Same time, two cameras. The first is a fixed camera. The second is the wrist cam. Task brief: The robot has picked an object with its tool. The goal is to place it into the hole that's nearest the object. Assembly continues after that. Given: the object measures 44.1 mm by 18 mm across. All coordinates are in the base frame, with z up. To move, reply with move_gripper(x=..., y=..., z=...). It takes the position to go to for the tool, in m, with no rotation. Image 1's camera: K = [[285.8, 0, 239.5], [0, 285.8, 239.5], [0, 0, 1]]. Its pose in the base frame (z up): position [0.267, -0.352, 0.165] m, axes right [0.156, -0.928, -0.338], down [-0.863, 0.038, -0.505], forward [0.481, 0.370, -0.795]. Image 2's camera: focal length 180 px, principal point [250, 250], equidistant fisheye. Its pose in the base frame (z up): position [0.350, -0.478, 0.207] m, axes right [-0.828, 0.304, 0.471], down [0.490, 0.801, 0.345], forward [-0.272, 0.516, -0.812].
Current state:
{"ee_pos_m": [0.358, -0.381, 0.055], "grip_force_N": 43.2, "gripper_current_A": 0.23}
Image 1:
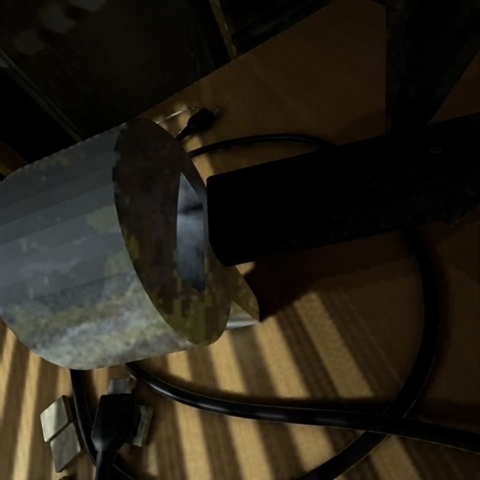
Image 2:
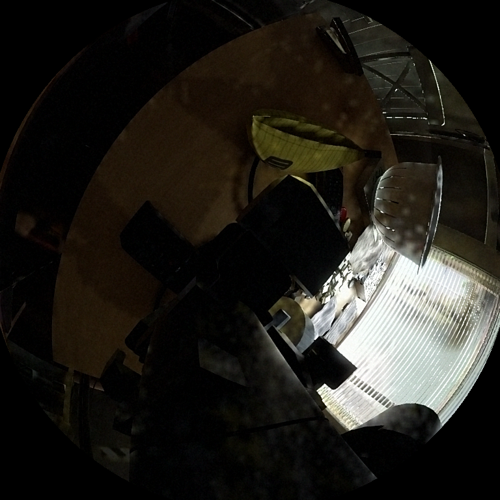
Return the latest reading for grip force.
43.2 N

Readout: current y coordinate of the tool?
-0.381

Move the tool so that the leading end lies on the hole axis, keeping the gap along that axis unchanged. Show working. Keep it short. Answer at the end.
Now at [0.358, -0.381, 0.055]
Move by [-0.012, -0.003, 0.012]
x: 0.358 - 0.012 = 0.346
y: -0.381 - 0.003 = -0.384
z: 0.055 + 0.012 = 0.067
Final answer: move_gripper(x=0.346, y=-0.384, z=0.067)
